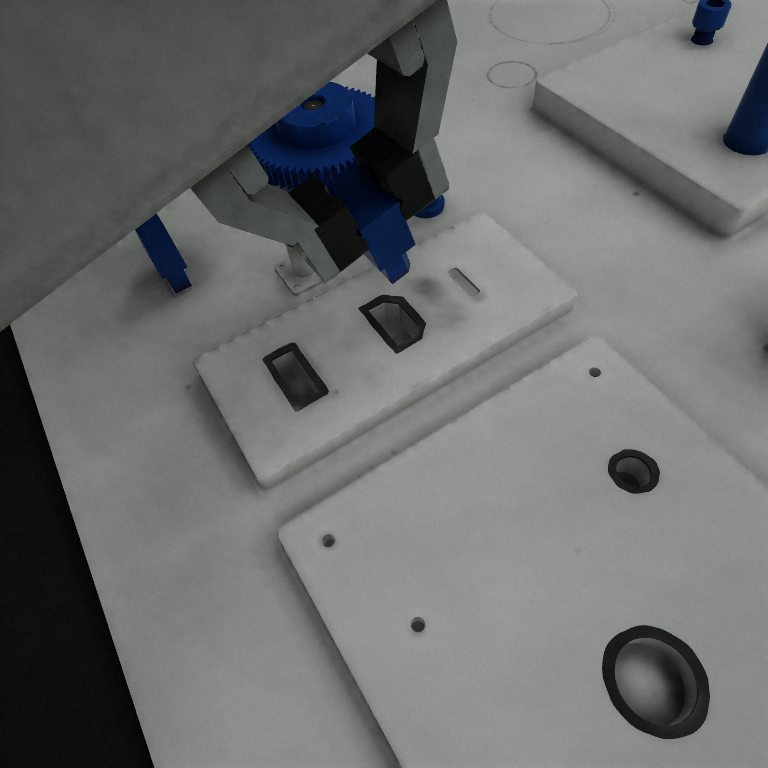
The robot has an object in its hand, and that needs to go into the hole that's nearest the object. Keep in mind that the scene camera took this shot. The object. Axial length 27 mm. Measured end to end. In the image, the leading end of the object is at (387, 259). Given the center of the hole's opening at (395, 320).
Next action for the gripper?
Swing the object's tail end 13° right and 6° away from the camera, pivoting on its lower end. Move the object 4 mm towards the camera. Then push it straight in.
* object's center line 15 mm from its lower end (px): (371, 226)
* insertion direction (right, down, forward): [0.08, 0.55, 0.83]
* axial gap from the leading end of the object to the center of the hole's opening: 23 mm
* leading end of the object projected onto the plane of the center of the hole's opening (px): (392, 310)
